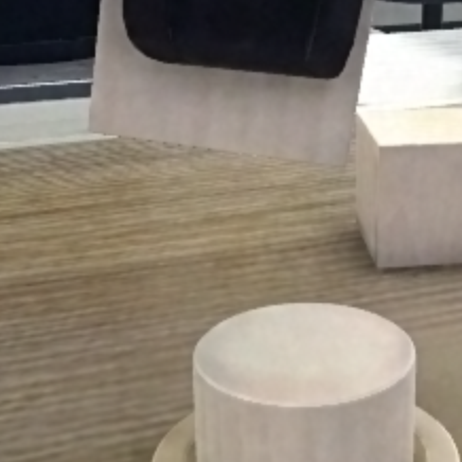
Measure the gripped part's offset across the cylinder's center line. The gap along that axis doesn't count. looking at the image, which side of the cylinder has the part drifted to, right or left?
left
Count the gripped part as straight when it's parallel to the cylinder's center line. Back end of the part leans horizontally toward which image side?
Right
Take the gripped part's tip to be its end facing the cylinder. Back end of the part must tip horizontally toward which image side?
Left
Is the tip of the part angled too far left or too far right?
Too far left
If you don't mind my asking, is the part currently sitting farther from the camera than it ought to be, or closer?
farther
